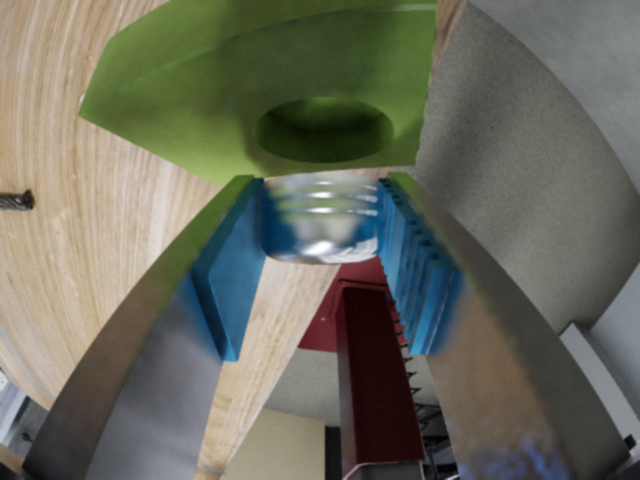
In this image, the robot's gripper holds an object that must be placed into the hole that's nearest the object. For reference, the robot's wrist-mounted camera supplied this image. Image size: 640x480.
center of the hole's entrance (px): (323,137)
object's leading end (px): (322,187)
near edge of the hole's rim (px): (323,96)
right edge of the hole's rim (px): (392,138)
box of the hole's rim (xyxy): [253, 96, 394, 163]
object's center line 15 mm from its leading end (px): (322,241)
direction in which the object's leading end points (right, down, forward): [0.00, -1.00, 0.01]
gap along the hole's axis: 12.7 mm
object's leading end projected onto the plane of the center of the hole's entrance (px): (321,145)
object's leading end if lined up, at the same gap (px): (324,180)
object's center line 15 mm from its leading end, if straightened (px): (322,241)
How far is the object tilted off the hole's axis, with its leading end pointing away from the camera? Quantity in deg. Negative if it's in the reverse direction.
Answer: -6
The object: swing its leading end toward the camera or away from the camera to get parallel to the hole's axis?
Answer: away
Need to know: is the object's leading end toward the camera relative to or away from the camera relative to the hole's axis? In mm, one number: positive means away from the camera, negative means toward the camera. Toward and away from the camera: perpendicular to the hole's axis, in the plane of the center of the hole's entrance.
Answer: 5.6
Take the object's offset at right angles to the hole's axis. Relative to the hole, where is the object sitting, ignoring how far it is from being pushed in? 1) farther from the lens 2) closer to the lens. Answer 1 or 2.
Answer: 1
